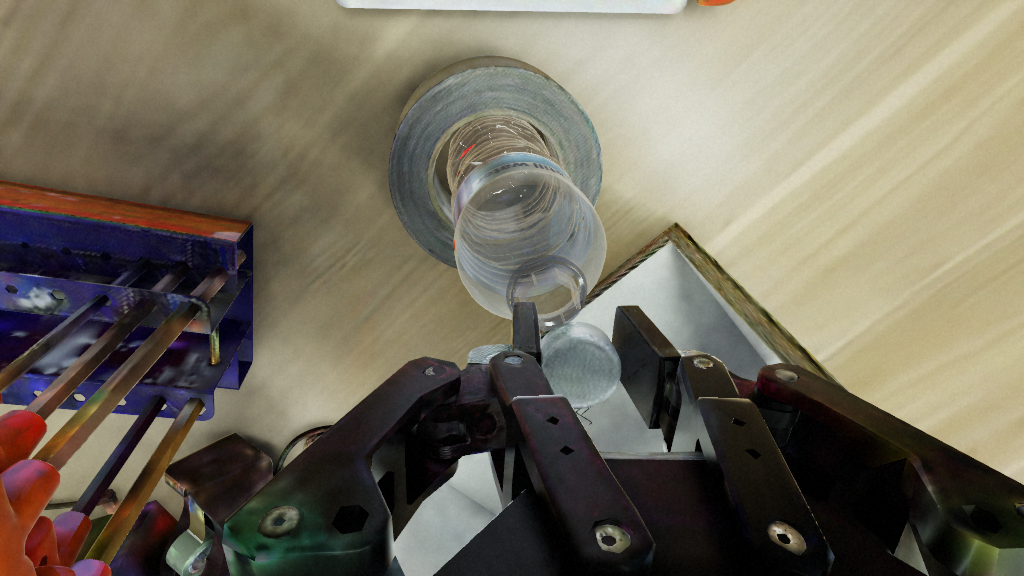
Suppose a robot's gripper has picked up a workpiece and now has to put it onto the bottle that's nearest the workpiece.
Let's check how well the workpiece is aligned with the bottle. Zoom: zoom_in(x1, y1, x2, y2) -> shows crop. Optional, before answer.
zoom_in(480, 200, 670, 390)
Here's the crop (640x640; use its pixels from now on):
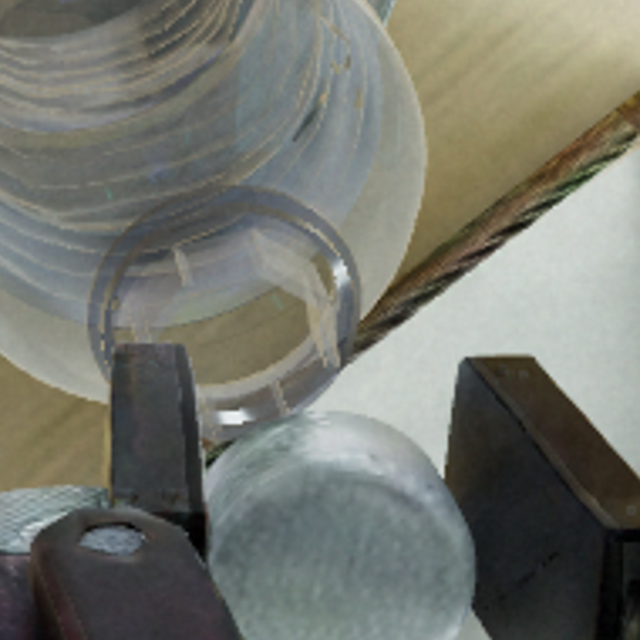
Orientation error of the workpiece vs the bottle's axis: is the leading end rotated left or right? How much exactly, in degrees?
1 degree right
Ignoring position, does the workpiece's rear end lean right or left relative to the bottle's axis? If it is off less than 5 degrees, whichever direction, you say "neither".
neither
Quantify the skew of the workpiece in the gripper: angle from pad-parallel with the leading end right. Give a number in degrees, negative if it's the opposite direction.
-1
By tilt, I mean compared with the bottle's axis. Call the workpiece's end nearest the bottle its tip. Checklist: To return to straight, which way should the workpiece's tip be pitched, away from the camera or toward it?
The tip should be pitched 7° toward the camera.
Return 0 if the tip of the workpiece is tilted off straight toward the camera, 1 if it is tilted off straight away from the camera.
1
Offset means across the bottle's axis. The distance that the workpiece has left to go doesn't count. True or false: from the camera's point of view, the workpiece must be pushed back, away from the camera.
False
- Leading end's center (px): [319, 532]
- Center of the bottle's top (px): [239, 356]
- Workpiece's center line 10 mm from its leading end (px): [338, 589]
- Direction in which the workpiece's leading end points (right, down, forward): [-0.07, -0.39, 0.92]
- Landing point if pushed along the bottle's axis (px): [281, 428]
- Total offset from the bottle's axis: 10.3 mm
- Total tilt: 7 degrees
